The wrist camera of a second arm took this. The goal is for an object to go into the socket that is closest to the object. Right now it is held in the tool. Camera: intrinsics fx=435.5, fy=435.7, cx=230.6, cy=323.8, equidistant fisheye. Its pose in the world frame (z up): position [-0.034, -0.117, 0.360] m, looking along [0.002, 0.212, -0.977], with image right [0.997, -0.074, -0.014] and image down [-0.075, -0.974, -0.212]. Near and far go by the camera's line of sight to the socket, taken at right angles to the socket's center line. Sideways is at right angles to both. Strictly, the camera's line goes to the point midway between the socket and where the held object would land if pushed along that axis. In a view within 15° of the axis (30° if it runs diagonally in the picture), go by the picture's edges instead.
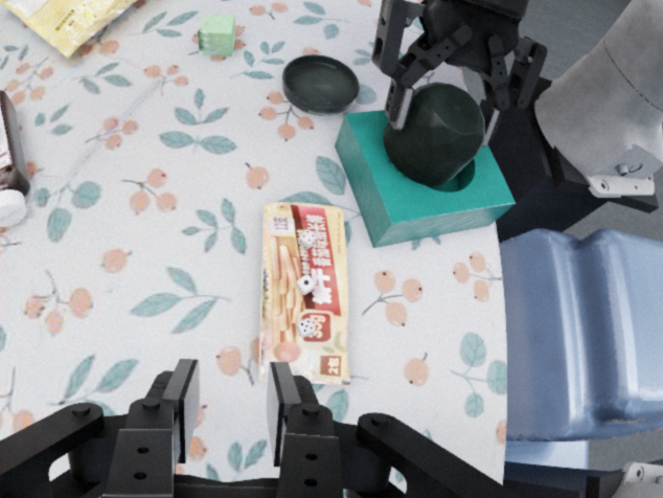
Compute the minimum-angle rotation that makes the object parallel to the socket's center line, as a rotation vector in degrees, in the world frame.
[-6, -3, 0]
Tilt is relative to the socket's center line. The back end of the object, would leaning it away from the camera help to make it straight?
Yes
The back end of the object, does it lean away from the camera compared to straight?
No
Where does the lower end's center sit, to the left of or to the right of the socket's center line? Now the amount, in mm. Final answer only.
14 mm left
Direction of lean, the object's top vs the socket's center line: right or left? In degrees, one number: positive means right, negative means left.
6
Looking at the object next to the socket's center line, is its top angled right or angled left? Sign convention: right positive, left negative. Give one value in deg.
6
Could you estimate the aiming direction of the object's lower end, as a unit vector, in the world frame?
[-0.05, 0.11, -0.99]
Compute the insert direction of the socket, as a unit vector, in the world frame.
[0.00, 0.00, -1.00]
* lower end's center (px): [422, 147]
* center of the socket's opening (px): [436, 153]
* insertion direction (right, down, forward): [0.01, 0.21, 0.98]
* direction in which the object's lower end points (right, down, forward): [-0.04, 0.11, 0.99]
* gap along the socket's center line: 5 mm
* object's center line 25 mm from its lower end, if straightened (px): [432, 131]
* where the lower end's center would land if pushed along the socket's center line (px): [420, 150]
